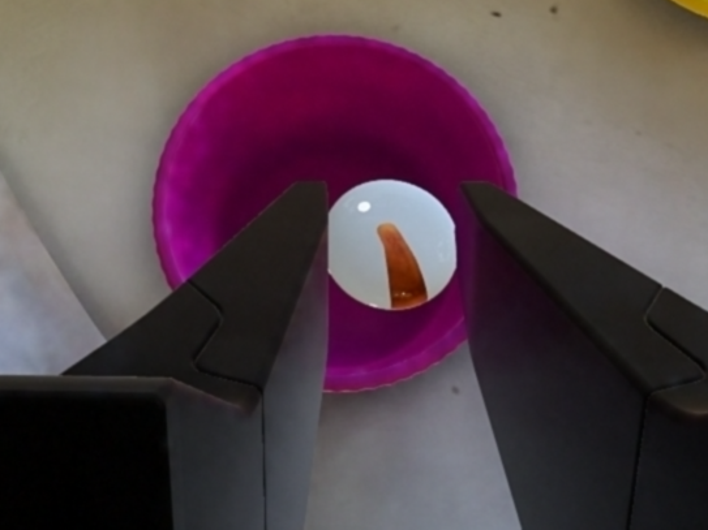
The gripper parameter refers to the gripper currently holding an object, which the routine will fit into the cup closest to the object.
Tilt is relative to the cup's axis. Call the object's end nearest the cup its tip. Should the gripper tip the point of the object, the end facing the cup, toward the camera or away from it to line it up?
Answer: Away from it
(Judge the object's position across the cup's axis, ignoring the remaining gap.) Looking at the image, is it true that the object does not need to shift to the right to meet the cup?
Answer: Yes
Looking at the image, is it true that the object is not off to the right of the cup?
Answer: No
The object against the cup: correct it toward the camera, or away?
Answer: away
